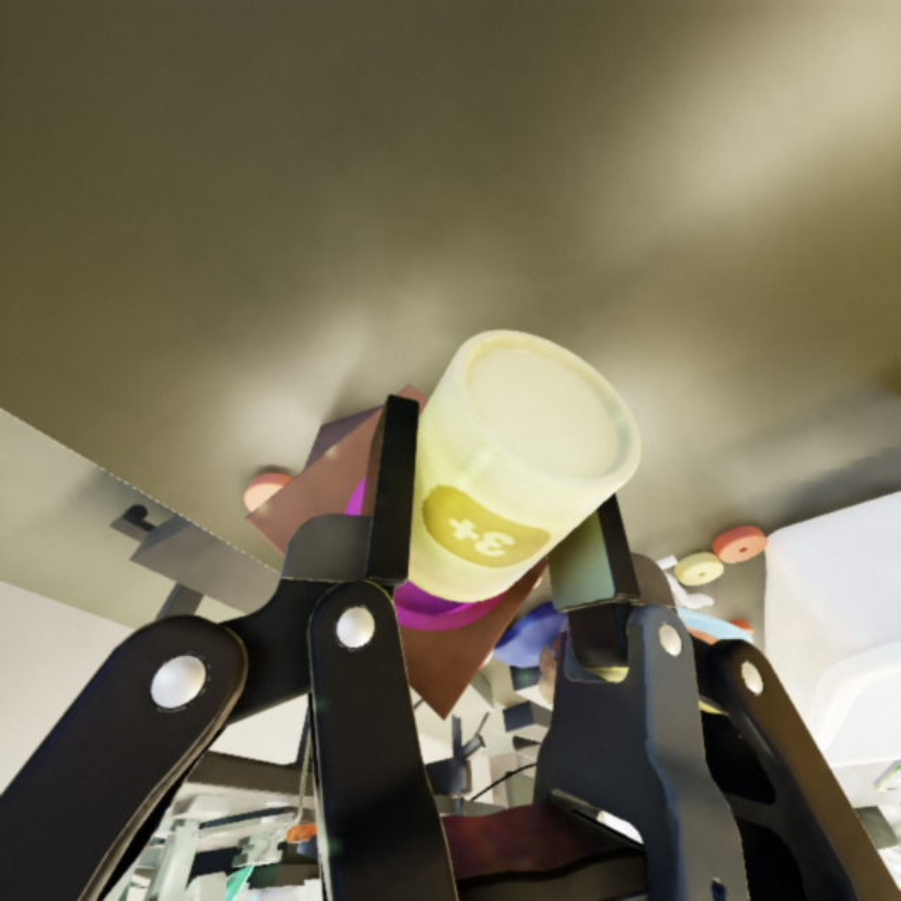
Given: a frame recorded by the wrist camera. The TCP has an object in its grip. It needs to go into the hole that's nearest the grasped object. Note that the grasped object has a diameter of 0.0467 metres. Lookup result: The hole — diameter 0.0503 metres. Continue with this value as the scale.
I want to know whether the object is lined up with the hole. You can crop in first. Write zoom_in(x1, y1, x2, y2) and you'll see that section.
zoom_in(240, 350, 610, 720)
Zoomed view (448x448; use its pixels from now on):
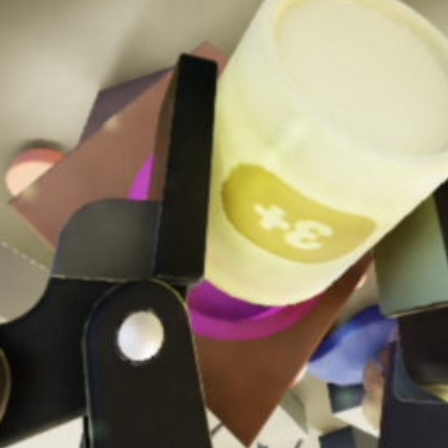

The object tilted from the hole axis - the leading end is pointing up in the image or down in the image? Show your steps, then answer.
Leading end at (264, 199)
30 mm back along its center line: (321, 128)
If it were straight, that would be at (298, 153)
The difference has a component of 29.9 px up in the image
At about 5.21 px/mm, that's 29.9 / 5.21 = 5.7 mm
Its tail end leans asin(5.7 / 30) = 11° that way, so its leading end points down in the image
Answer: Down

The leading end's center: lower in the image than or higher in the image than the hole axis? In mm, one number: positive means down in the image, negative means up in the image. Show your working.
Leading end at (264, 199), hole at (237, 217)
Gap along the axis ≈ 17.2 mm
Pushed straight in, it lands at (252, 216)
Its miss has a component of 1.0 px up in the image
Scale that way ≈ 3.72 px/mm
Offset = 1.0 / 3.72 = 0.3 mm
Answer: -0.3

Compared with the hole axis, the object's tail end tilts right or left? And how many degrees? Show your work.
Leading end at (264, 199)
30 mm back along its center line: (321, 128)
If it were straight, that would be at (298, 153)
The difference has a component of 27.2 px right
At about 5.44 px/mm, that's 27.2 / 5.44 = 5.0 mm
Its tail end leans asin(5.0 / 30) = 10° that way, so its leading end points left
Answer: Right, 10°

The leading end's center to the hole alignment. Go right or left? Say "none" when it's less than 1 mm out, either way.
Left
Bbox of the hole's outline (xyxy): [141, 131, 327, 320]
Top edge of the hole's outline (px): (239, 131)
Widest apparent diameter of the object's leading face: 203 px
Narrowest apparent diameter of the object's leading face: 170 px
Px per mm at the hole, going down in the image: 3.7
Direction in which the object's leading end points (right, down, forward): [-0.33, 0.57, 0.75]
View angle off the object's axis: 34°
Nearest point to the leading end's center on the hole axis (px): (247, 200)
